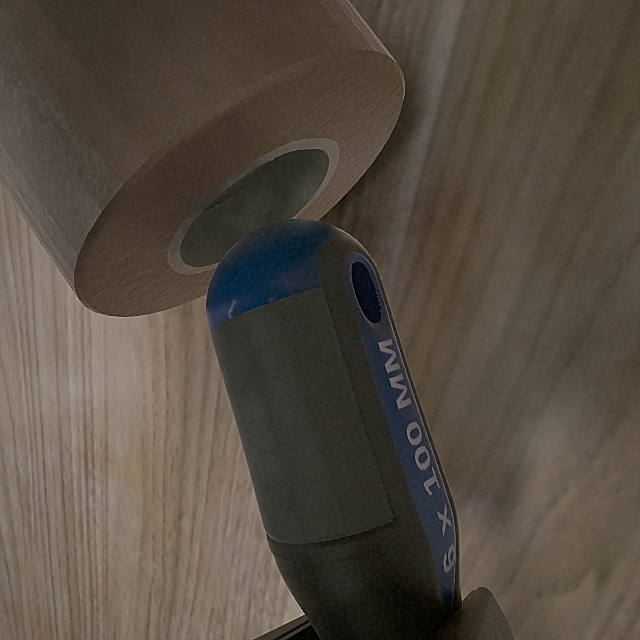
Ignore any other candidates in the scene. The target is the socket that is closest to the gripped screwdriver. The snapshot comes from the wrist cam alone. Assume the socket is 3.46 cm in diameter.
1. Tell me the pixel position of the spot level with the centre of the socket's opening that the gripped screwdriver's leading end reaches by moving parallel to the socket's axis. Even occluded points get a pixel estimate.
[258, 211]
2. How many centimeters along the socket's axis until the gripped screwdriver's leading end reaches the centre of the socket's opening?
0.51 cm
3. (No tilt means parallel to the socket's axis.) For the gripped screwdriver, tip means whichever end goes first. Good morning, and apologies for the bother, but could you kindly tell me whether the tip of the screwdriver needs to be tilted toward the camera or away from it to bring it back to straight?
Toward
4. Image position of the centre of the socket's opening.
[257, 213]
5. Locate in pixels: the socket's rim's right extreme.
[329, 159]
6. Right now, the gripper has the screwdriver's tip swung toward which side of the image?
Right
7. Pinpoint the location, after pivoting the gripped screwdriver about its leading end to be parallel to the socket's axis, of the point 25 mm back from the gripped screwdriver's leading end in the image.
[349, 336]
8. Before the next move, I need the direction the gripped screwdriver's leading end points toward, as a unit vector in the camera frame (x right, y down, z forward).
[-0.29, -0.95, 0.11]
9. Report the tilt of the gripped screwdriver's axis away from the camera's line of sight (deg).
71 degrees
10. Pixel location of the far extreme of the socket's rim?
[273, 233]
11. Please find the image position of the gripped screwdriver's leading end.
[273, 232]
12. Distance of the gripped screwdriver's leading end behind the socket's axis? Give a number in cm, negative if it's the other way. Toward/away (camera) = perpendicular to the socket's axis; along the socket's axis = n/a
-0.04
